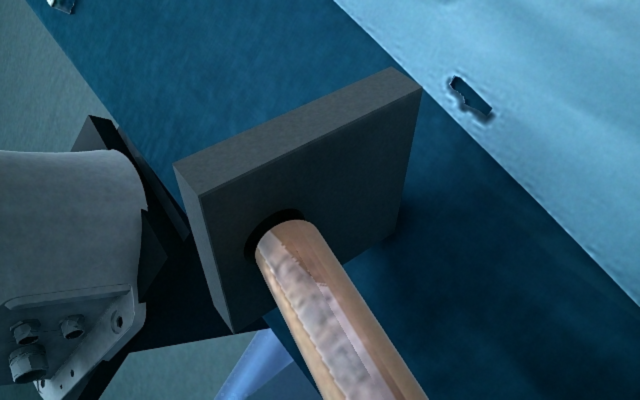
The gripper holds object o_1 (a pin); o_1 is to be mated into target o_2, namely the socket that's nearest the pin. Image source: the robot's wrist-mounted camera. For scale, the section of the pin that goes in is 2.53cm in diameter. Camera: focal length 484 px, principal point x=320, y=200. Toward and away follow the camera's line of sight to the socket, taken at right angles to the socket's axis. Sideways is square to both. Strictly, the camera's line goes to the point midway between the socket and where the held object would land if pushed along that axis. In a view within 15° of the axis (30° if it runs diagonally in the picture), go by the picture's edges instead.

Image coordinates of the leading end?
x=285, y=242

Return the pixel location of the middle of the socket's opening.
x=275, y=237

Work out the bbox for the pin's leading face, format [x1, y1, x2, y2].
[254, 217, 315, 266]

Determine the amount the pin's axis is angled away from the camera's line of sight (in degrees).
50 degrees

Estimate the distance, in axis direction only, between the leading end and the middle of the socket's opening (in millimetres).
3.5 mm

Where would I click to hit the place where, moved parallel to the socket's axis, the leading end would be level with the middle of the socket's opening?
x=280, y=236

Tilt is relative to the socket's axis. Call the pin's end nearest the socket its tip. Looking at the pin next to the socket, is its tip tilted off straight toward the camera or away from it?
Its tip is tilted off away from the camera.

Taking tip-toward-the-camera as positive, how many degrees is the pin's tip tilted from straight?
-9 degrees

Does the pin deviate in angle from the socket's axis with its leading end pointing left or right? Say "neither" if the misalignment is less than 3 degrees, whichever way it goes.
right

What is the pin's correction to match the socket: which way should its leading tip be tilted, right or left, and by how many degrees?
Left, 9 degrees

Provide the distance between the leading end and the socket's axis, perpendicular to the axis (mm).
2.4 mm
